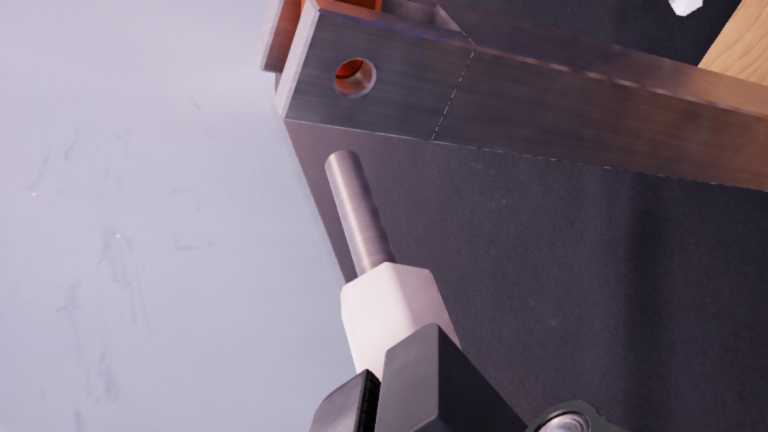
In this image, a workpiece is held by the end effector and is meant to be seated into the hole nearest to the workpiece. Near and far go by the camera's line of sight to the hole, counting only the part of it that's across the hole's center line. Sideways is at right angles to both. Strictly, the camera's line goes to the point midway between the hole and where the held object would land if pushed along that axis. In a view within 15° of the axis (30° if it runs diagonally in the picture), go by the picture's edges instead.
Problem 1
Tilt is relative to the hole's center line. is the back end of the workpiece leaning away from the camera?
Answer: yes
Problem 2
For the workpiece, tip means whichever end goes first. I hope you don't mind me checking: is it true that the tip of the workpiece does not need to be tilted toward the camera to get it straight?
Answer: Yes
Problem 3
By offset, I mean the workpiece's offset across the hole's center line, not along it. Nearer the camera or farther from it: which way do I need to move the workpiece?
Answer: Nearer the camera.
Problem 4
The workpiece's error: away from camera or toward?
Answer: Away from the camera.
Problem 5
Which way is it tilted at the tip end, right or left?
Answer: right
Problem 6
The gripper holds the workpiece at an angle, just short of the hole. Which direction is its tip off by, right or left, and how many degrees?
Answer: Right, 6 degrees
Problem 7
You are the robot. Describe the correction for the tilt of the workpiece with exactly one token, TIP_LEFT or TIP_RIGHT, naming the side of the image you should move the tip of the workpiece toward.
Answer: TIP_LEFT
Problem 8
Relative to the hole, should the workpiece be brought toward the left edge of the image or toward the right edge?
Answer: It should be brought toward the right edge.
